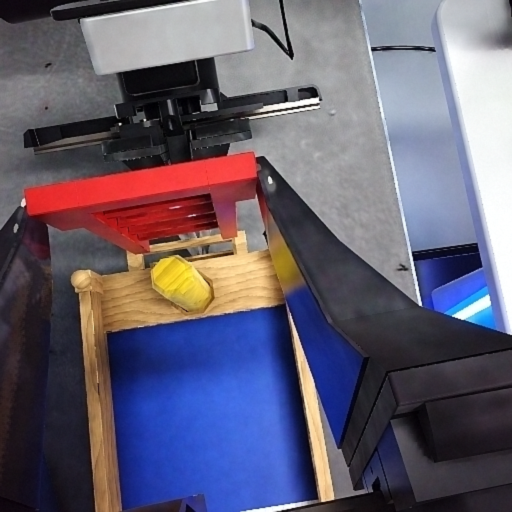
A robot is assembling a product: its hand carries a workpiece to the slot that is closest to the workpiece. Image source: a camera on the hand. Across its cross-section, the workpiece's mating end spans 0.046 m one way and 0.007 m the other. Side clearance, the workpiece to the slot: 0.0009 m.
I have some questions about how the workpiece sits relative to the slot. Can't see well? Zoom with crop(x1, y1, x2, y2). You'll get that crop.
crop(70, 50, 340, 320)
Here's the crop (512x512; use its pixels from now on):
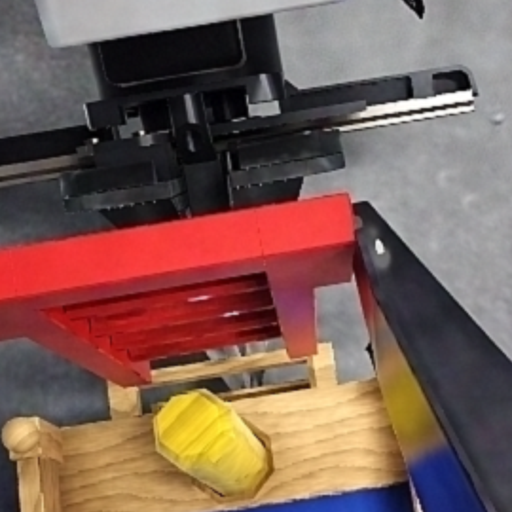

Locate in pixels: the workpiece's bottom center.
(220, 359)

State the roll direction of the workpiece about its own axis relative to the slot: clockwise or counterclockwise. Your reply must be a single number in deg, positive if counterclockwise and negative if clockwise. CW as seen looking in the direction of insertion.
1

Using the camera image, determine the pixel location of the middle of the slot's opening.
(221, 384)

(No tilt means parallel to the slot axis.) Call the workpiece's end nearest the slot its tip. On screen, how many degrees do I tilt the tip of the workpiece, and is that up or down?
6°, down

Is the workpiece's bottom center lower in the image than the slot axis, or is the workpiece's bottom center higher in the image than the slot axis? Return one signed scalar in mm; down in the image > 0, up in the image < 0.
1

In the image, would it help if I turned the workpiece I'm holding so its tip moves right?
Yes

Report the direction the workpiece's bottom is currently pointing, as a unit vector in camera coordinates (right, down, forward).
[-0.03, 0.11, 0.99]

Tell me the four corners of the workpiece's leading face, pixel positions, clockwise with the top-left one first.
(128, 365), (309, 334), (312, 354), (131, 385)

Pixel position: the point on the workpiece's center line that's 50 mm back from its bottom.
(191, 322)

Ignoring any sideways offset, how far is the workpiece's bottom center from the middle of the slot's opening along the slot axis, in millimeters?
30 mm

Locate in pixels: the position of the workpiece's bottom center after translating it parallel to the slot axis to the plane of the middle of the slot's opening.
(239, 387)

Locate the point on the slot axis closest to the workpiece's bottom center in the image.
(199, 356)
